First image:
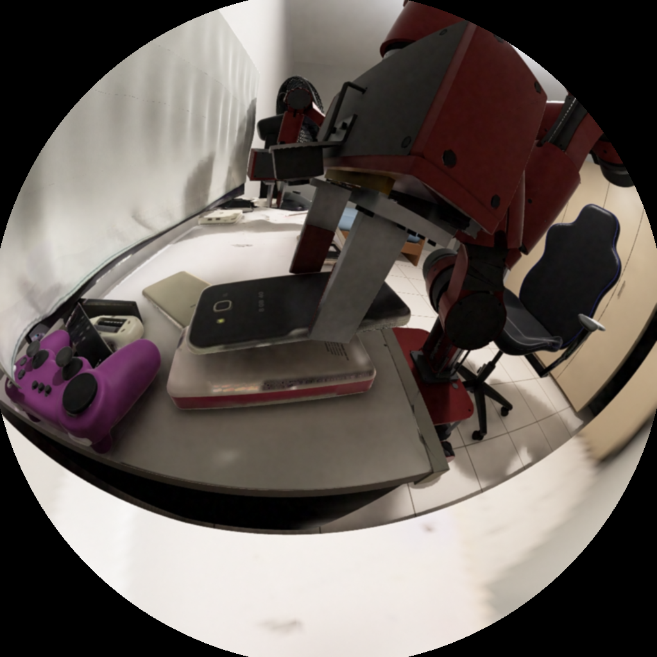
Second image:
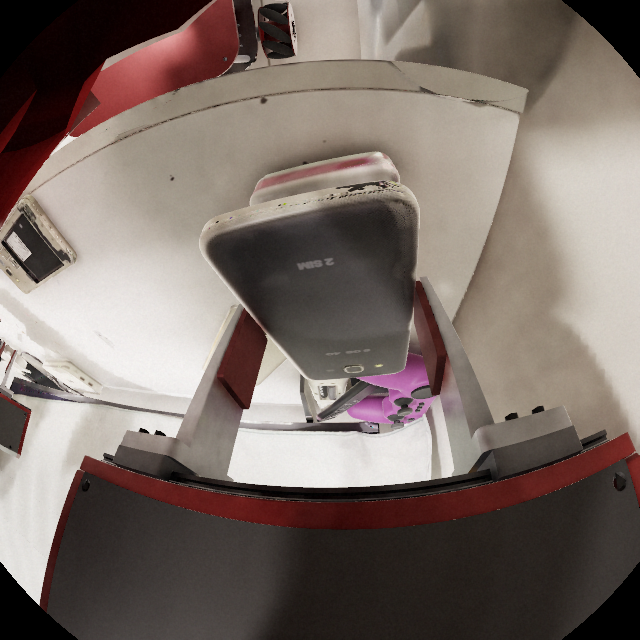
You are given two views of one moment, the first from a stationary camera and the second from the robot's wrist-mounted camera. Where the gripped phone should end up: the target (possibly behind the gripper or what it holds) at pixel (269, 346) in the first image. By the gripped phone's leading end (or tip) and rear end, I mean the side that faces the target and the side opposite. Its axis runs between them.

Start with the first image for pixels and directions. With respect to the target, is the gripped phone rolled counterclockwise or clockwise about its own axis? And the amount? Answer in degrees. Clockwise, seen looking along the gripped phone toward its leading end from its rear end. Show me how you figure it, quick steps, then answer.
Across its leading end, its midline runs from (196,320) to (390,297)
Matched to the target, that would run from (195,321) to (390,296)
So it's rolled about 1° clockwise
Answer: 1 deg clockwise

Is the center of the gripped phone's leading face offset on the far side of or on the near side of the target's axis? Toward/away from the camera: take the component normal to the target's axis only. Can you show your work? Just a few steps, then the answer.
The first image: leading end at (297,306), target at (269,346)
The second image: leading end at (337,316), target at (348,294)
Let g be the gap along the axis, d the offset away from the first image's camera, and s the offset to the right in the first image
s ≈ 18.9 mm
In the first image it looks 26.8 mm out along the axis: 0.73 g + 0.68 d - 0.05 s = 26.8
In the second image it looks -6.2 mm across the axis (right is positive): -1.0 d + 0.02 s = -6.2
Solving: g = 31.9 mm, d = 6.6 mm
Answer: Far side

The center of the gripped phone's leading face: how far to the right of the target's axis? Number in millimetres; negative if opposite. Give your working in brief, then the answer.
Leading end at (297,306), target at (269,346)
Gap along the axis ≈ 32.0 mm
Pushed straight on, it lands at (294,341)
Its miss has a component of 24.7 px right
Scale that way ≈ 1.31 px/mm
Offset = 24.7 / 1.31 = 18.9 mm
Answer: 18.9

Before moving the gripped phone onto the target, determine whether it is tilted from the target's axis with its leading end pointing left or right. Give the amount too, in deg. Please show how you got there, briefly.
Leading end at (297,306)
10 mm back along its center line: (296,294)
If it were straight, that would be at (298,294)
The difference has a component of 1.7 px left
At about 1.5 px/mm, that's 1.7 / 1.5 = 1.1 mm
Its rear end leans asin(1.1 / 10) = 6° that way, so its leading end points right
Answer: 6 deg right

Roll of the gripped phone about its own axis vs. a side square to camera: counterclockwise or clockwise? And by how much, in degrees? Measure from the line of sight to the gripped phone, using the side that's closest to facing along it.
7 deg counterclockwise
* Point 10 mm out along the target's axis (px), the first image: (269,336)
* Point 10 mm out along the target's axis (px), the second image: (349,306)
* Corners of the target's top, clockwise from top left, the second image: (251,203), (393,174), (402,347), (324,357)
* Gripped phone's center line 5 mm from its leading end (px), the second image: (337,325)
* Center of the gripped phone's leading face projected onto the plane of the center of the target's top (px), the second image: (336,272)
